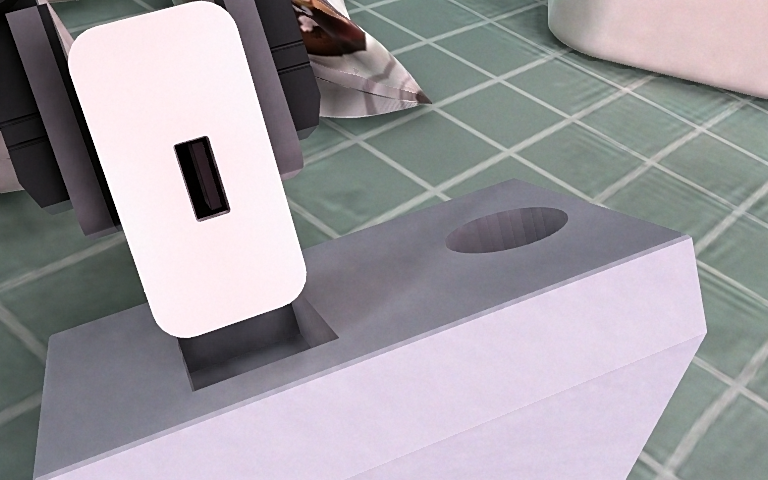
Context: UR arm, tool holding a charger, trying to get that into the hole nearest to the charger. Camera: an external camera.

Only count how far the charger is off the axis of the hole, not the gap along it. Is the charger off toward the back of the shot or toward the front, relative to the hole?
Toward the front

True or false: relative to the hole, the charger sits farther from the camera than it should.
False

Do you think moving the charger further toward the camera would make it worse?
Yes

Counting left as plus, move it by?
-2.0 mm

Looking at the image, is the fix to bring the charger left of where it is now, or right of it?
The fix is to bring it right.
